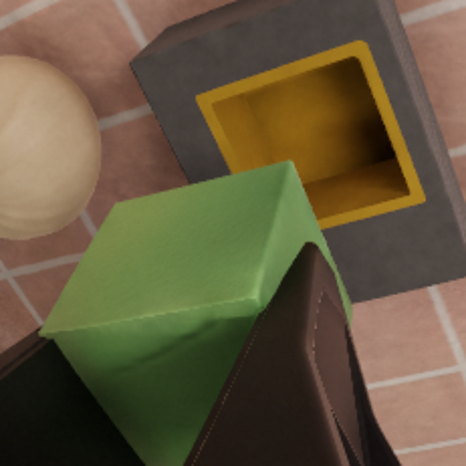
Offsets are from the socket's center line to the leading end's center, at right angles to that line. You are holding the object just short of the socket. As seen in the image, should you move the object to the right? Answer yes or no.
Yes

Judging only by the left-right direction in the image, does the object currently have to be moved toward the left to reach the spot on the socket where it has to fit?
No

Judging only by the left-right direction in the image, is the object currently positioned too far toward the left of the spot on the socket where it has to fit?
Yes

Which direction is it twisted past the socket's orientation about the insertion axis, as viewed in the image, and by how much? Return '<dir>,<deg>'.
clockwise,4

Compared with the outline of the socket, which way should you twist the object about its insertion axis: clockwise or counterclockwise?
Twist it counterclockwise.

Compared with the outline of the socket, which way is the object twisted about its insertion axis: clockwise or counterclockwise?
It's twisted clockwise.

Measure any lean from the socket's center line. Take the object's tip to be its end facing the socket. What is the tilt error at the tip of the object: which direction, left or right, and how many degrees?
Left, 5°

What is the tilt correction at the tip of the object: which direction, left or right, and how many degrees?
Right, 5°

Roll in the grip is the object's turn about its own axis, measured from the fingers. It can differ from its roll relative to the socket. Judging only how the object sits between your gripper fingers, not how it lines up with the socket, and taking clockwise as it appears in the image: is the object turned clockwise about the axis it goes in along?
No

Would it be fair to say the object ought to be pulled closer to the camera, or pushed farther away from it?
pulled

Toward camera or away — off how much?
5.3 mm away from the camera.

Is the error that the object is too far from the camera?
Yes
